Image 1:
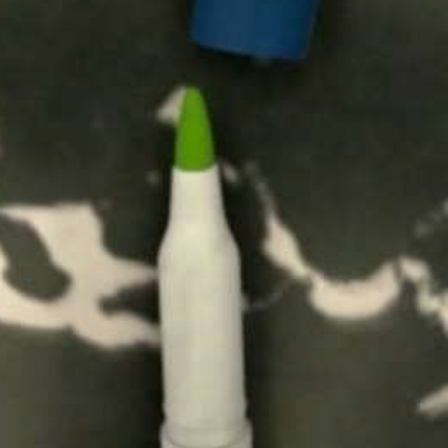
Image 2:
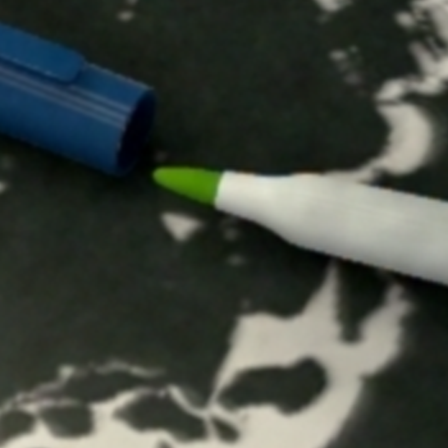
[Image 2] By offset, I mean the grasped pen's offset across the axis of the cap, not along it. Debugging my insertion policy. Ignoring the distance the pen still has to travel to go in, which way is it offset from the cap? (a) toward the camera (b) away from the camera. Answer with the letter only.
a
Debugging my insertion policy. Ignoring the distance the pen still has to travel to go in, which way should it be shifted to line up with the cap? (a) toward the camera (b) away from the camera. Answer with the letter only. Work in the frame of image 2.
b
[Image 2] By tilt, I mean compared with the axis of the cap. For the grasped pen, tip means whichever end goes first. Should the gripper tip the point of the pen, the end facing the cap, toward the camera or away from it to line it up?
Away from it
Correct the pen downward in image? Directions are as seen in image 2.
No
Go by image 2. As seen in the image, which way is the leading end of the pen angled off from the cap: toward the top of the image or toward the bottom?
bottom
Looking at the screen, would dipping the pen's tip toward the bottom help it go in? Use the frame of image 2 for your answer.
No
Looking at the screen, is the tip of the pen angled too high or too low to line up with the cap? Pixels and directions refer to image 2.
Too low
